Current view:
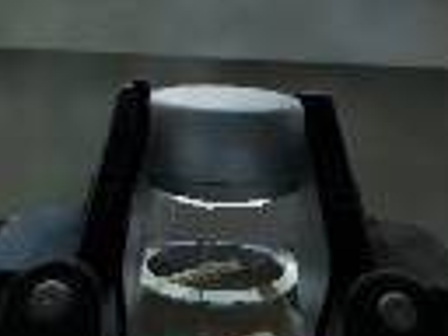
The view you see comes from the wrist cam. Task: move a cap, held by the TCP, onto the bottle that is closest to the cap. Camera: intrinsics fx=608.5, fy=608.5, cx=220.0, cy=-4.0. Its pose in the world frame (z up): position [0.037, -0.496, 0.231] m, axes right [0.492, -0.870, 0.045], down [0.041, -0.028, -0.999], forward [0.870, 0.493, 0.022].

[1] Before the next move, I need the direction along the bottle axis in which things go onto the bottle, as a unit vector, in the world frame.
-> [0.00, 0.00, -1.00]
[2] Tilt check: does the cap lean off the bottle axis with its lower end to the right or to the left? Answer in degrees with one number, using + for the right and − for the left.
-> 0
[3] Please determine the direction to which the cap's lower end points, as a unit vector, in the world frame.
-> [0.01, 0.01, -1.00]
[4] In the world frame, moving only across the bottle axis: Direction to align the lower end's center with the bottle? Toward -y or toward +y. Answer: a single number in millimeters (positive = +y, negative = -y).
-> 1
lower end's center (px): [222, 176]
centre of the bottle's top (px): [218, 186]
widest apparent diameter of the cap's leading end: 163 px
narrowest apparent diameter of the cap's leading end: 47 px
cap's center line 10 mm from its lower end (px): [225, 119]
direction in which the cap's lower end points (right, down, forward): [-0.05, 1.00, -0.01]
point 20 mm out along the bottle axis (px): [223, 73]
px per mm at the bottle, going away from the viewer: 1.6
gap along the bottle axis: 2 mm
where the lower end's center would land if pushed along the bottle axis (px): [221, 186]
